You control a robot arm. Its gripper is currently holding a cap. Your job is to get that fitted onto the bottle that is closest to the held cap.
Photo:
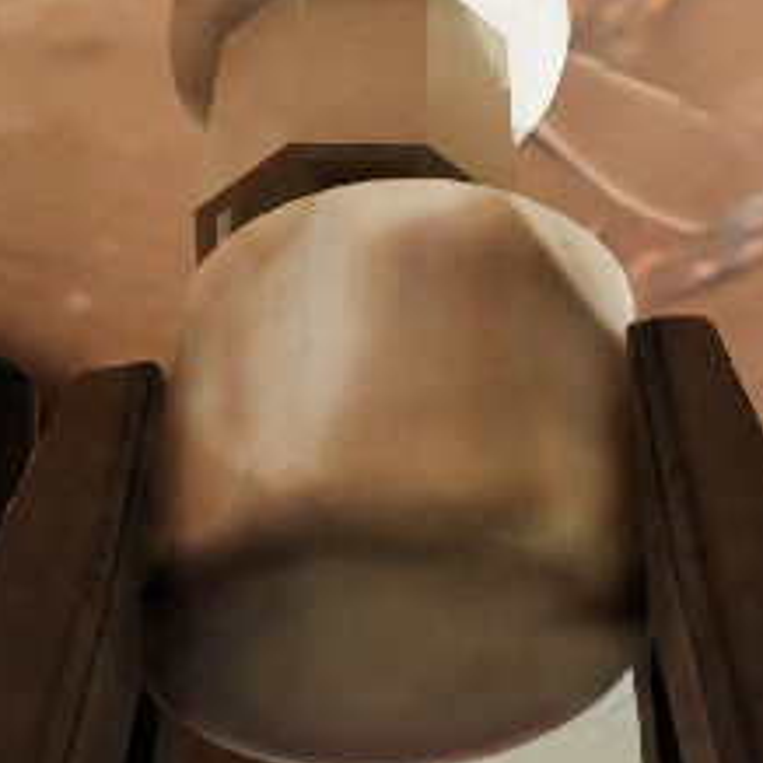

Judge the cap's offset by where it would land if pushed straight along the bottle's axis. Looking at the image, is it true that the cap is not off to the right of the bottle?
No

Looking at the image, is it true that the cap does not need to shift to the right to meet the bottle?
Yes

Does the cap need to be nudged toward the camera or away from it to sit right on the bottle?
Away from it

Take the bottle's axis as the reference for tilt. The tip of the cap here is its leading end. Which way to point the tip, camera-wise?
Away from the camera.
